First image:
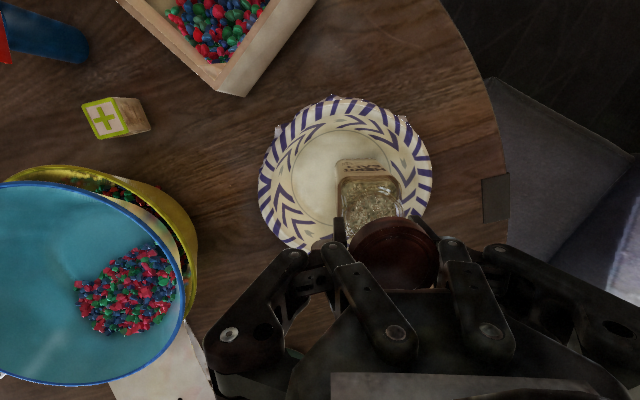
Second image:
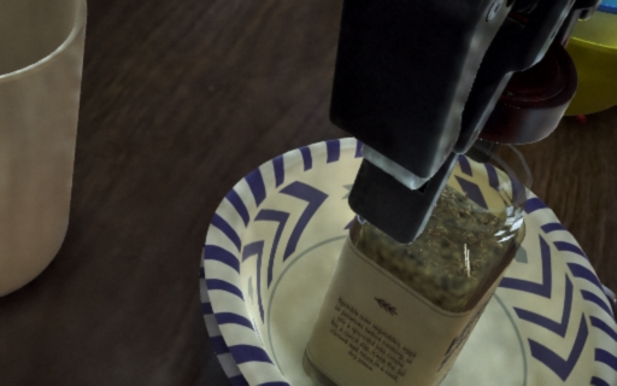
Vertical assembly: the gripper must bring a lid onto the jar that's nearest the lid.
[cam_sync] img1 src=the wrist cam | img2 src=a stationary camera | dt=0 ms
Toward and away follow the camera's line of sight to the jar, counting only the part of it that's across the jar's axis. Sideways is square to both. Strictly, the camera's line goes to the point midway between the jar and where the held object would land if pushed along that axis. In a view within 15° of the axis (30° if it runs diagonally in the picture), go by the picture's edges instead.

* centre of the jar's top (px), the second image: (470, 164)
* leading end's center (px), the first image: (388, 254)
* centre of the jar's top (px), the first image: (375, 224)
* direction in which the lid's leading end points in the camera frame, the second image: [-0.24, 0.68, 0.69]
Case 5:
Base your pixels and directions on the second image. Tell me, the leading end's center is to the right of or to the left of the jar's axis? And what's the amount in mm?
left, 5.9 mm
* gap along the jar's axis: 25.4 mm
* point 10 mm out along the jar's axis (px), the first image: (379, 231)
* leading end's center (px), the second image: (482, 88)
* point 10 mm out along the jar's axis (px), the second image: (483, 138)
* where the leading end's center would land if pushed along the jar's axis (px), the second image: (450, 156)
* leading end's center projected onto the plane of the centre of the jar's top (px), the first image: (378, 232)
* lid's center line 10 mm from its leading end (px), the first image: (393, 265)
